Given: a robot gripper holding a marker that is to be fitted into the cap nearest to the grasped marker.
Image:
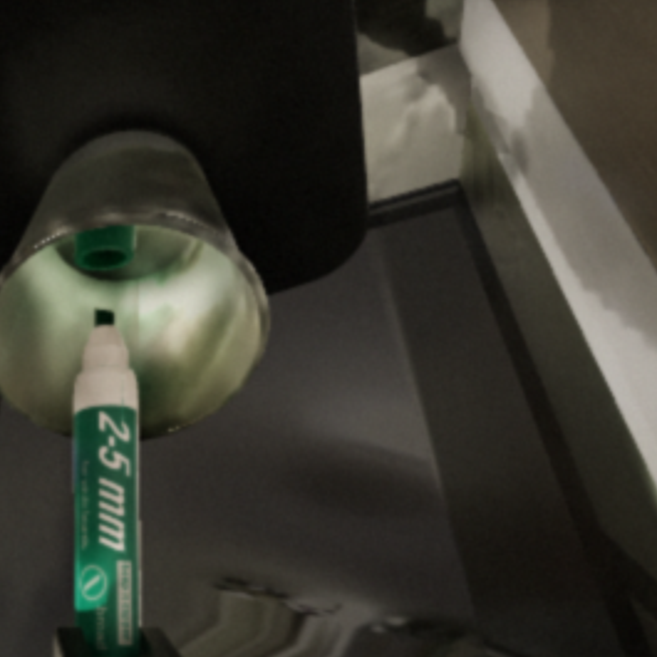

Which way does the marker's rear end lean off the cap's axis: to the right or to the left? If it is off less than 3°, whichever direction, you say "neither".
neither
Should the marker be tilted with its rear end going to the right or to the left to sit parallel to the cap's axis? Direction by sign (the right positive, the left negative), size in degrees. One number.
-1
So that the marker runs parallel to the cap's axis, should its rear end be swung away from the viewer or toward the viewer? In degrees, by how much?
Away, 9°
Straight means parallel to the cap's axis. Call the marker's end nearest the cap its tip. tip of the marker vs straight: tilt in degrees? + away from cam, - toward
+9°
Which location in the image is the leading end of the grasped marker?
(102, 308)
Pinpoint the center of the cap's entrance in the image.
(103, 258)
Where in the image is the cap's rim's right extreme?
(127, 257)
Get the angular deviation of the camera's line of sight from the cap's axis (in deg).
68°
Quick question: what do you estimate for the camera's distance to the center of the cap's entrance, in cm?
19.9 cm
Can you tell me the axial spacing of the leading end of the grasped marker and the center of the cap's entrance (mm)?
13.8 mm
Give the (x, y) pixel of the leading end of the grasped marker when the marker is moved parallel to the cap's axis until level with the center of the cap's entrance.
(103, 258)
